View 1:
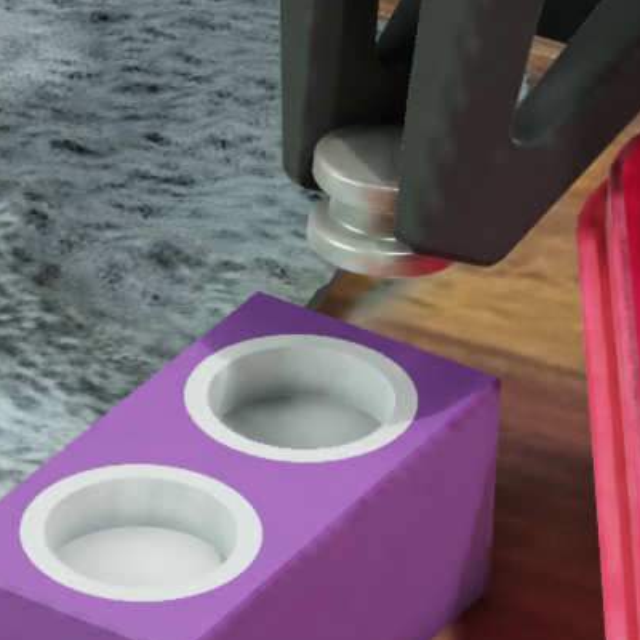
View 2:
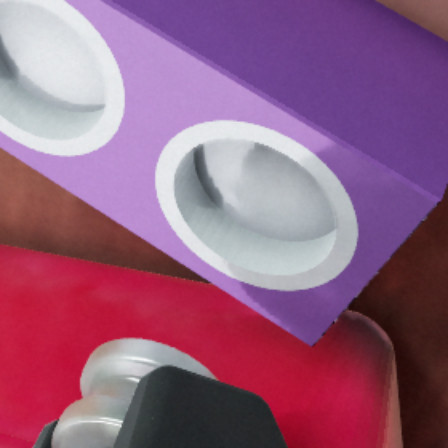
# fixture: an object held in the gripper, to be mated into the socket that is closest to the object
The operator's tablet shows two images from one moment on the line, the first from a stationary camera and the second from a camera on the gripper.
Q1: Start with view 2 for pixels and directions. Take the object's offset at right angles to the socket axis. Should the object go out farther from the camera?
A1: No

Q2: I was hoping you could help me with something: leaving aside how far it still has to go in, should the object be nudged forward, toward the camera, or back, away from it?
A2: forward

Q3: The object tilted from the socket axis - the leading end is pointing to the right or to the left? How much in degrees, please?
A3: 6 degrees left

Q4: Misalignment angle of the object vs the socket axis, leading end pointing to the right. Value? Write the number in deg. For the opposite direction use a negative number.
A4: -6
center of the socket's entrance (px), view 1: [301, 397]
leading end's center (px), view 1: [384, 244]
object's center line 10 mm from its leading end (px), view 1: [392, 160]
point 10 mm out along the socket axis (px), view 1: [303, 320]
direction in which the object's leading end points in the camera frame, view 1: [-0.08, 0.89, 0.46]
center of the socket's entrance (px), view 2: [252, 209]
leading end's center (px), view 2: [159, 388]
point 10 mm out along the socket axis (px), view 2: [221, 264]
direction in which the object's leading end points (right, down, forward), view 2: [0.36, -0.57, 0.74]
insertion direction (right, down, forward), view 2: [0.45, -0.52, 0.72]
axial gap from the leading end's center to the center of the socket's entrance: 22.3 mm
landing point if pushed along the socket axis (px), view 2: [233, 256]
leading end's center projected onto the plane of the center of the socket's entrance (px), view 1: [377, 417]

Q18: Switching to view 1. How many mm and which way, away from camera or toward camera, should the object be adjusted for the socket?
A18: 3.5 mm away from the camera.

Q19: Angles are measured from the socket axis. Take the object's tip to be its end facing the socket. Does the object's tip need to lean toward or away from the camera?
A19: It needs to lean away from the camera.

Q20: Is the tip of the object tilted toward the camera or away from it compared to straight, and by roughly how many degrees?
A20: Toward the camera, 6°
